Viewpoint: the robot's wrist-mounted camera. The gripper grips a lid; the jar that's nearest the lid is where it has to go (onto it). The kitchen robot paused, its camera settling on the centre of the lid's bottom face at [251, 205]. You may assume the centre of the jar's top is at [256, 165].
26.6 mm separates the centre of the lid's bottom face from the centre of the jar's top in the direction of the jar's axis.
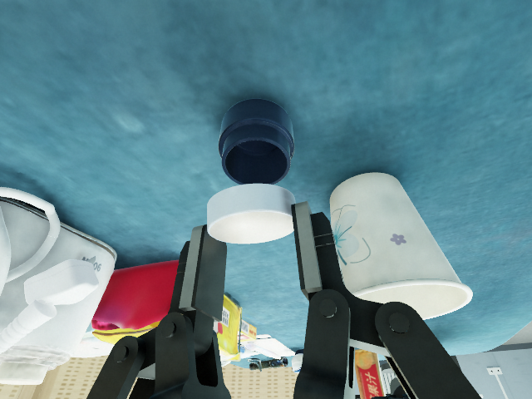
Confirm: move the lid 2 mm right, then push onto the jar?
No. Swing the lid's back end 5.8° left and 12.4° to the near side, pivoting on its leading end. Then make that move, and guide it straight on.
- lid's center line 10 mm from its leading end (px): [253, 225]
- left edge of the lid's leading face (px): [207, 208]
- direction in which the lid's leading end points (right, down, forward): [-0.10, -0.89, 0.44]
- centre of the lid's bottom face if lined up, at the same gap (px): [255, 205]
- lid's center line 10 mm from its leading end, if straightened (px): [251, 223]
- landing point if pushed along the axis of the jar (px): [252, 165]
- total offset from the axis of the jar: 2 mm
